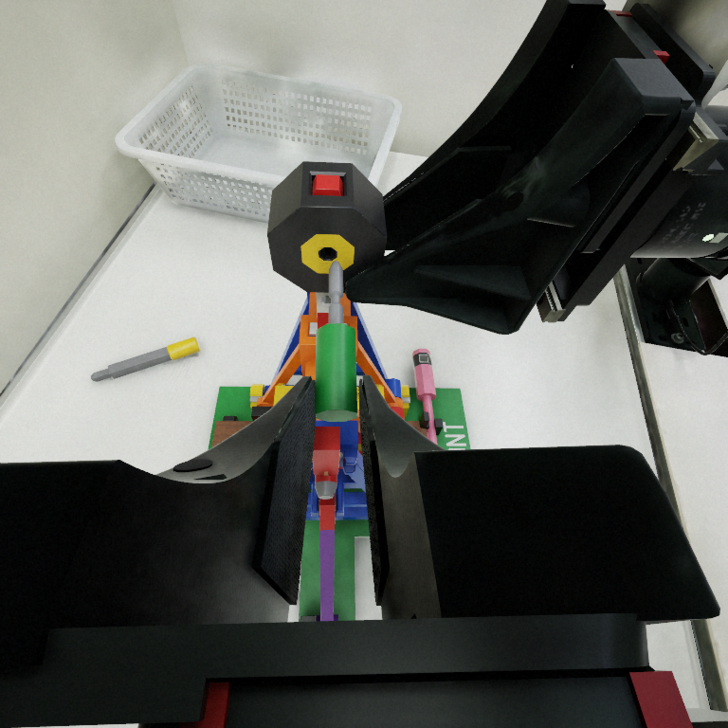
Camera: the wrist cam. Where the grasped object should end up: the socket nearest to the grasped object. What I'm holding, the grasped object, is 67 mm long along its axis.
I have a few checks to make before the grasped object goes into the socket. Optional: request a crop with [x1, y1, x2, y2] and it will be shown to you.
[280, 240, 380, 340]
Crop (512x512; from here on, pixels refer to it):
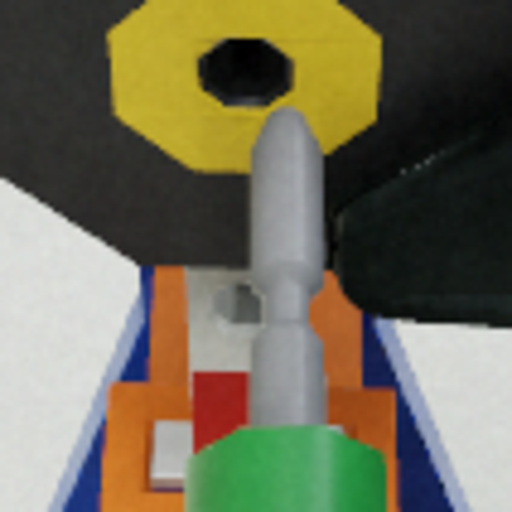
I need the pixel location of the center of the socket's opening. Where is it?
(246, 76)
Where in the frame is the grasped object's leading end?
(286, 115)
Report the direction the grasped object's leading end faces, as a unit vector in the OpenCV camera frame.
[-0.03, -0.92, 0.40]
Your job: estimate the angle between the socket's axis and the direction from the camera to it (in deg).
43.9
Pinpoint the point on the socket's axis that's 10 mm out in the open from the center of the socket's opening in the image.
(246, 165)
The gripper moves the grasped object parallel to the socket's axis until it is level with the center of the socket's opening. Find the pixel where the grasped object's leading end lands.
(285, 90)
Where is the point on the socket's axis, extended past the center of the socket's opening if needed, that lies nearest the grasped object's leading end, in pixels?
(246, 102)
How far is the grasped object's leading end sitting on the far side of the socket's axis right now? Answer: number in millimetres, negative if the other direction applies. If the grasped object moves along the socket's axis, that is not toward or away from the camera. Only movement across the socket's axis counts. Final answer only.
1.5
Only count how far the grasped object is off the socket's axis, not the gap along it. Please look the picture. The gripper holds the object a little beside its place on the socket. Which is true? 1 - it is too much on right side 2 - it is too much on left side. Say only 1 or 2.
1
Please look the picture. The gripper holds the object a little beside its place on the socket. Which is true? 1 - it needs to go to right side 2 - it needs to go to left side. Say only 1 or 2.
2
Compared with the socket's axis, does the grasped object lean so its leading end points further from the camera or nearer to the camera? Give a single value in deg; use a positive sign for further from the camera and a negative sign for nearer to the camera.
-7.8
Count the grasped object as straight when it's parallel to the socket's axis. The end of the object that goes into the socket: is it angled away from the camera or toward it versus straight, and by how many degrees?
Toward the camera, 7.8°
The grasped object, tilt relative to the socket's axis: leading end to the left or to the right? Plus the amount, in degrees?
0.5° right
